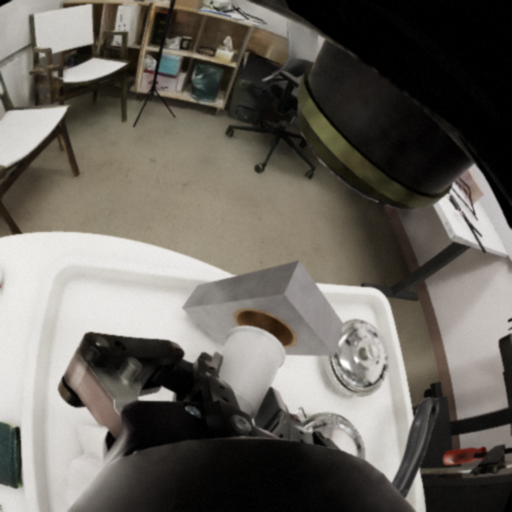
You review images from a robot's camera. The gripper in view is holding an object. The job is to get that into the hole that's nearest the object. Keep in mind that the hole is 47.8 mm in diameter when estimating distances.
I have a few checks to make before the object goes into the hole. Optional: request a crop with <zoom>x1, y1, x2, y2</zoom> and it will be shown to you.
<zoom>210, 260, 350, 400</zoom>
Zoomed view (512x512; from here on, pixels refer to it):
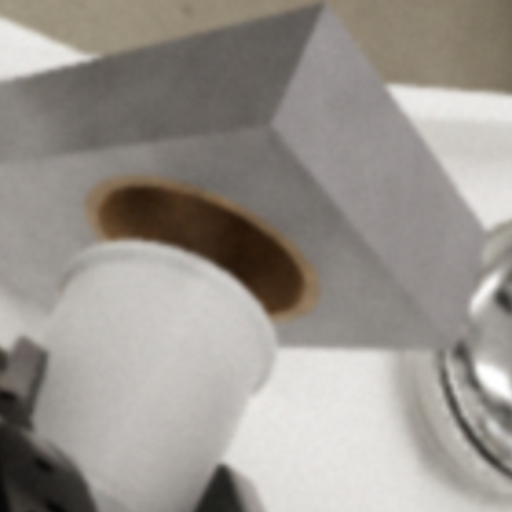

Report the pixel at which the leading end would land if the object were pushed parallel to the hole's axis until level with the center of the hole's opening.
(202, 250)

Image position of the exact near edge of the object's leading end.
(200, 255)

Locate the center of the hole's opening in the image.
(199, 255)

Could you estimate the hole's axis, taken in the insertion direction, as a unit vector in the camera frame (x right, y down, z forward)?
[0.40, -0.66, 0.63]

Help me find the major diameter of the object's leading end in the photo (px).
230 px

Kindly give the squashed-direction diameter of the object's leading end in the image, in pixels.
142 px

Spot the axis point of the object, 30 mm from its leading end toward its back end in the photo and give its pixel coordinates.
(109, 437)

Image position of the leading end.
(166, 325)

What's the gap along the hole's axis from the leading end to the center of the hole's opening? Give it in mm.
19.1 mm

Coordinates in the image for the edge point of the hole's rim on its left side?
(98, 207)

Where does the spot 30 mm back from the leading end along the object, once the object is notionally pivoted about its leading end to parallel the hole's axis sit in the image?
(101, 454)

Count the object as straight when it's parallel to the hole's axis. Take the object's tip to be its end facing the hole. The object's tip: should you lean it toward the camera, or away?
toward

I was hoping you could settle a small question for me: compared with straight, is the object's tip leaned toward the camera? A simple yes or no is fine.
No

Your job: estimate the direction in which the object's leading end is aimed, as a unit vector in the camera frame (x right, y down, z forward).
[0.34, -0.44, 0.83]

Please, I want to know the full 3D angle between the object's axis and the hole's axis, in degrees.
17°
